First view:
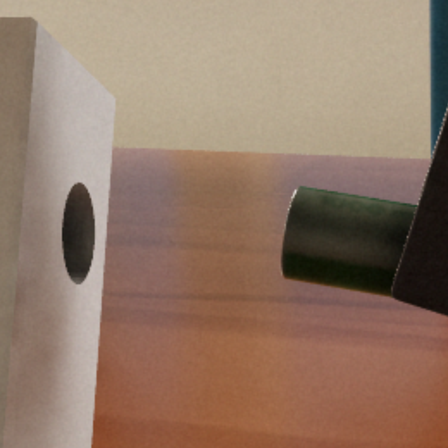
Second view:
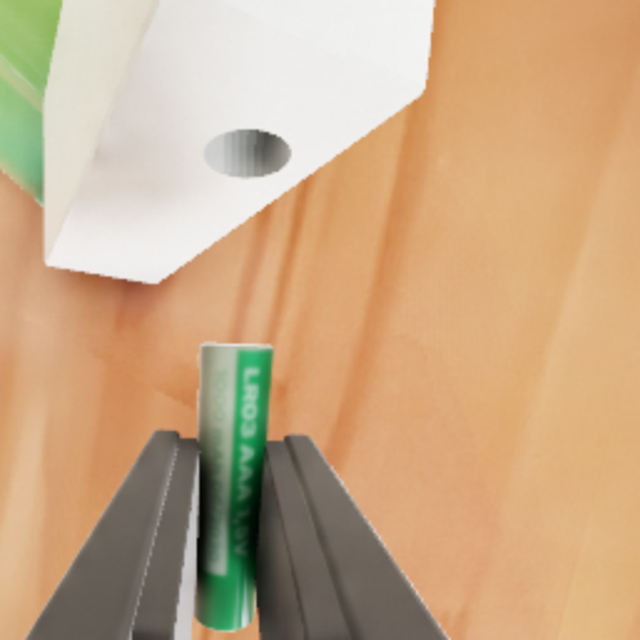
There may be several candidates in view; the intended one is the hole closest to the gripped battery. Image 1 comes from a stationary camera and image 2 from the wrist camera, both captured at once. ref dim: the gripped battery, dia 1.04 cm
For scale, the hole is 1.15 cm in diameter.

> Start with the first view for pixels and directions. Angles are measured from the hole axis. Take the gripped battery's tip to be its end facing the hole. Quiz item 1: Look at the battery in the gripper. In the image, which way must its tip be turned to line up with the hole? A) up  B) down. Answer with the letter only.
B
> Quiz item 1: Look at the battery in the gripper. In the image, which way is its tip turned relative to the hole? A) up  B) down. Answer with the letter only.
A
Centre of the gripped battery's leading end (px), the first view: (288, 231)
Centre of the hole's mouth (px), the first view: (79, 233)
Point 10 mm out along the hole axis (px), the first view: (164, 234)
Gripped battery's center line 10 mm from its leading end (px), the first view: (378, 246)
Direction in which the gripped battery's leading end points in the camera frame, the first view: [-0.98, -0.17, 0.12]
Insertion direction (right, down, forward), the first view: [-0.98, -0.01, 0.18]
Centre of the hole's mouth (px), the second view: (247, 156)
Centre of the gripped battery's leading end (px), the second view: (236, 344)
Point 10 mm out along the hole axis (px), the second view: (242, 236)
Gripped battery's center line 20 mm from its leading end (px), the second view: (229, 481)
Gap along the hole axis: 24 mm
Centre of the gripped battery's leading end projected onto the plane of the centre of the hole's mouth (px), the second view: (246, 154)
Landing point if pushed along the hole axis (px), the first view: (78, 229)
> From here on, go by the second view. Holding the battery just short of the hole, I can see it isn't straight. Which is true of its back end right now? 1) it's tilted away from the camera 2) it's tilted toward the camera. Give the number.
1
